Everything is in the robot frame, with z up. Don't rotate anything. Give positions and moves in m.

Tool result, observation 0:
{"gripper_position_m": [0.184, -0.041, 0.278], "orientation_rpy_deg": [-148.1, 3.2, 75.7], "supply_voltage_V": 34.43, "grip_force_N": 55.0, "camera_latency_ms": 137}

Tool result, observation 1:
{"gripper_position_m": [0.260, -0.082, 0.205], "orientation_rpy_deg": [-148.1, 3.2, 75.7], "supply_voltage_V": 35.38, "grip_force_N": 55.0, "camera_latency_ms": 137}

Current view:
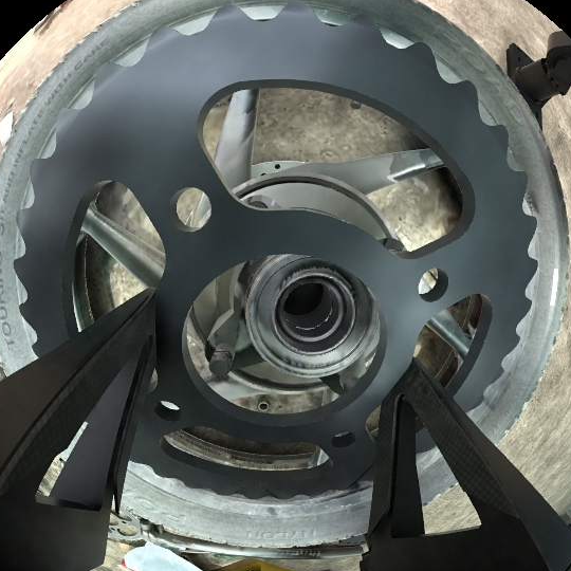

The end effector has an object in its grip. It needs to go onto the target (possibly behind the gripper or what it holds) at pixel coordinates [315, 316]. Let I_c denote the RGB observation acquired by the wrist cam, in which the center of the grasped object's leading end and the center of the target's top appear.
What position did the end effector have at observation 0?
[0.184, -0.041, 0.278]
